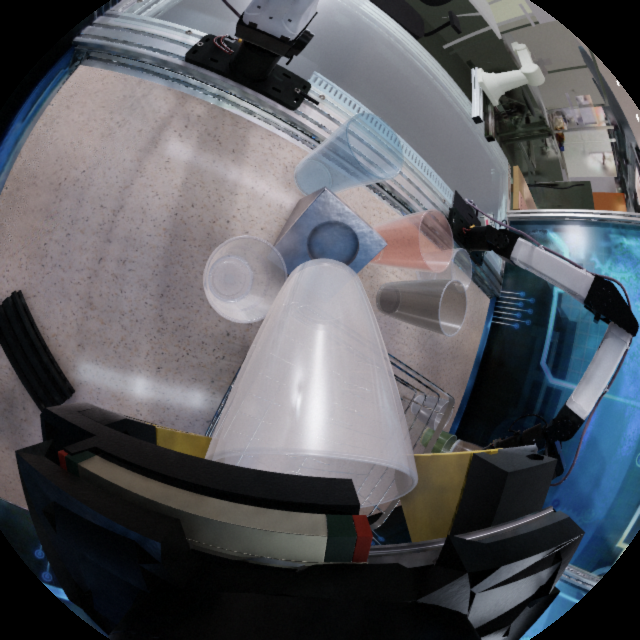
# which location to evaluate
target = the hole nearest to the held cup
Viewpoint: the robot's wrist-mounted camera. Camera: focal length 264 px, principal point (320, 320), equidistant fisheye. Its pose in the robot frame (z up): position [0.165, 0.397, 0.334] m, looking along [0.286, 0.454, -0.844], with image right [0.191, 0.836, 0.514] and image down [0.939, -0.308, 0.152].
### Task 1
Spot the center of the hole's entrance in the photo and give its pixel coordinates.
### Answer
(332, 246)
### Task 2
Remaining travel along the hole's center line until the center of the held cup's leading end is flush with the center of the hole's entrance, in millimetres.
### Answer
Unclear at this size: roughly 116 to 149 mm. A closer look would help.
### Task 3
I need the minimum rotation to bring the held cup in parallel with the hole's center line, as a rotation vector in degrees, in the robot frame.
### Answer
[-1, -3, -2]
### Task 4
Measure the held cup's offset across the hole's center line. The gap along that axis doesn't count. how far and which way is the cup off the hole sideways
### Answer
8 mm left
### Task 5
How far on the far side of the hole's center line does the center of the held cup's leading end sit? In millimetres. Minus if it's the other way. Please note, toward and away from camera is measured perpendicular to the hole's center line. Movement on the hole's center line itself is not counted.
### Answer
-6
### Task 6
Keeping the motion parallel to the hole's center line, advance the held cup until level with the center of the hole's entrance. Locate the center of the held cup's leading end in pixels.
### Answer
(326, 241)
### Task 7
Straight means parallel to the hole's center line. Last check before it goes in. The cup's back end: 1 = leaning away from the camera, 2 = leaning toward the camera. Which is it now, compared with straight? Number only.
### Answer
1
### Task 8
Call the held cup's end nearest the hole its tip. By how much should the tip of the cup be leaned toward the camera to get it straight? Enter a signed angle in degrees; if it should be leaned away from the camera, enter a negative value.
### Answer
-4°
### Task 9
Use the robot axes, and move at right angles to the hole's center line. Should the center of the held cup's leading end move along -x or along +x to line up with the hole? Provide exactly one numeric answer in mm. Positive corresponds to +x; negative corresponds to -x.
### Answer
7
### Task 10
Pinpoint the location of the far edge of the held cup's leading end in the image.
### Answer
(323, 323)
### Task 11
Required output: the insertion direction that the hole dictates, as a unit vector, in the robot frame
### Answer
[-0.29, 0.58, -0.76]
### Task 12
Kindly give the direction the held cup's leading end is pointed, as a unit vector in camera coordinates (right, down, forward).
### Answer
[0.05, -0.62, 0.78]
